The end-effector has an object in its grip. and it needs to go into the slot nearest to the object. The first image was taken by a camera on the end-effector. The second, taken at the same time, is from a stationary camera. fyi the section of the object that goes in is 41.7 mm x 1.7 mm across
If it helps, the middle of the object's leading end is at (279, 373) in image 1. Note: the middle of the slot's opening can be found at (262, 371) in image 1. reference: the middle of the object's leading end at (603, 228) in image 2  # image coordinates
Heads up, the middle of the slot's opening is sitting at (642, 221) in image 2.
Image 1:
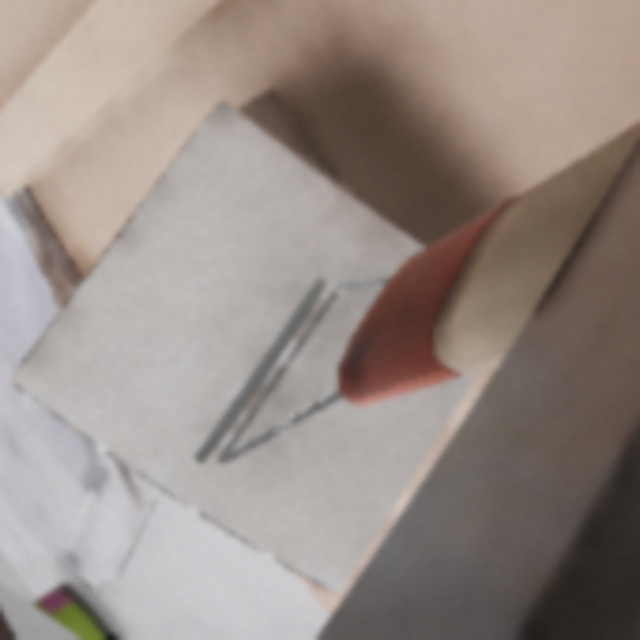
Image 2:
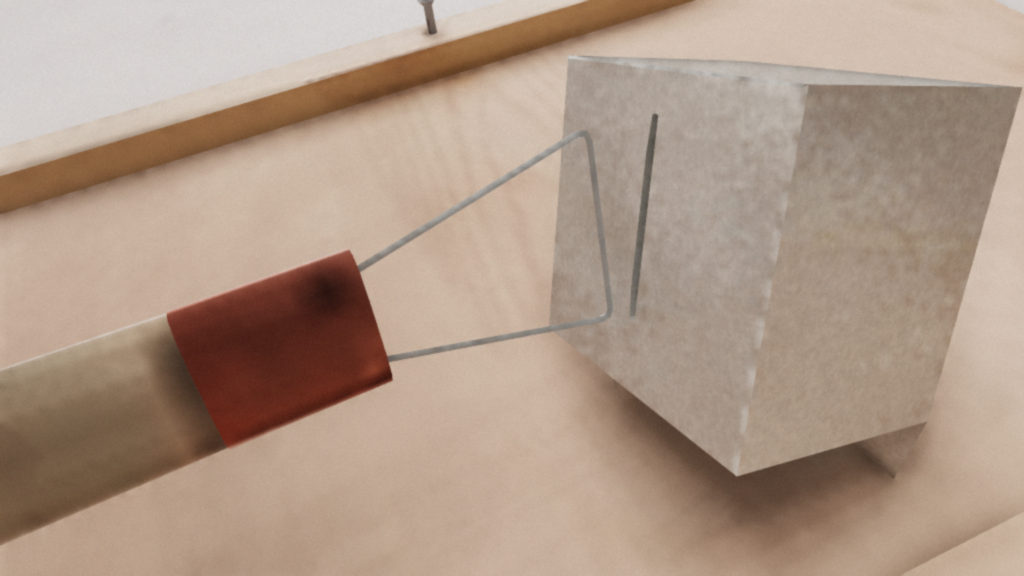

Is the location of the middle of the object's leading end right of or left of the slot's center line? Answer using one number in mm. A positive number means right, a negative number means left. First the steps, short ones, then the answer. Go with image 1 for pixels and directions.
Leading end at (279, 373), slot at (262, 371)
Gap along the axis ≈ 8.1 mm
Pushed straight in, it lands at (271, 370)
Its miss has a component of 9.3 px right
Scale that way ≈ 5.46 px/mm
Offset = 9.3 / 5.46 = 1.7 mm
Answer: +1.7
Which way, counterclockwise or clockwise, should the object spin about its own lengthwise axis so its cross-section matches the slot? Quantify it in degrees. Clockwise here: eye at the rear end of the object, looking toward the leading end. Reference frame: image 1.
Counterclockwise, 3°
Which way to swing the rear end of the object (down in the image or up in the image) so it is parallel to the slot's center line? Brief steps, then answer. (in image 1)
Leading end at (279, 373)
50 mm back along its center line: (394, 326)
If it were straight, that would be at (341, 399)
The difference has a component of 75.1 px up in the image
At about 7.0 px/mm, that's 75.1 / 7.0 = 10.7 mm
Its rear end leans asin(10.7 / 50) = 12° that way, so its leading end points down in the image
Answer: Down
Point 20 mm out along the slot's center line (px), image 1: (281, 379)
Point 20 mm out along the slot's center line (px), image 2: (554, 228)
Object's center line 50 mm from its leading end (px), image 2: (362, 319)
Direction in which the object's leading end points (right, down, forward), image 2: [0.89, -0.35, 0.30]
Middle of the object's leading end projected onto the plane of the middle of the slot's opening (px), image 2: (637, 225)
